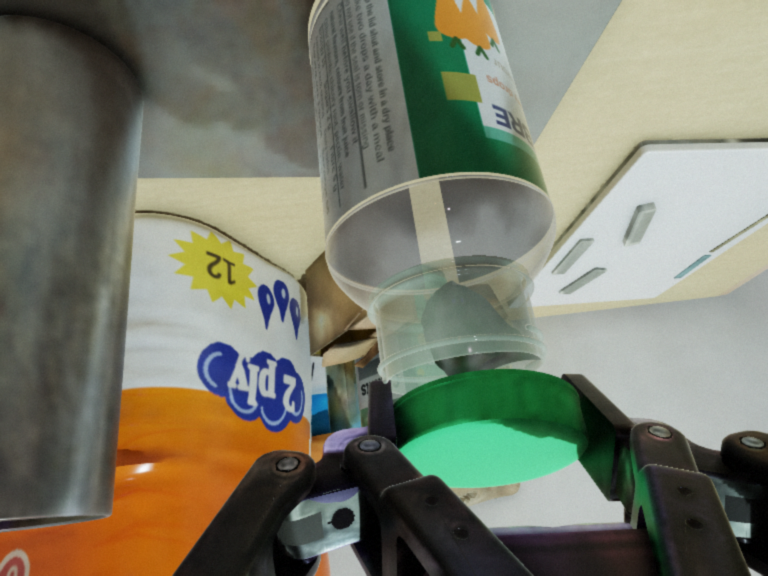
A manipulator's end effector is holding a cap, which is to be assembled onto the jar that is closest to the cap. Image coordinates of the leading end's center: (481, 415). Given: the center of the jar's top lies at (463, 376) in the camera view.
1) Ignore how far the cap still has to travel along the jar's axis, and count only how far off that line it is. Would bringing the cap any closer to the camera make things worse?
No
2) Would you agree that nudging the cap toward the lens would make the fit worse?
No
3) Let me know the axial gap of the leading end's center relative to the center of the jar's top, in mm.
12.5 mm
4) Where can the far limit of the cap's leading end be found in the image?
(486, 448)
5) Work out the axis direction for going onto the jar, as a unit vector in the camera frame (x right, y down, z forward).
[-0.12, -0.91, 0.41]
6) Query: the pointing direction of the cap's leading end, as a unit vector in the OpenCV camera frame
[-0.04, -0.78, 0.62]
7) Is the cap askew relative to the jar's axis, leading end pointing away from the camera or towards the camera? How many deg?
away, 15 degrees
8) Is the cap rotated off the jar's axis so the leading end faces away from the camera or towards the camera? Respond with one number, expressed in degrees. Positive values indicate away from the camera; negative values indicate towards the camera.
15
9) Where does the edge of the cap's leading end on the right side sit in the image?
(579, 403)
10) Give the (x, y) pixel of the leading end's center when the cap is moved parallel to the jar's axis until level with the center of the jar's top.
(473, 376)
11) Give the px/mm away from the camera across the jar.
0.7
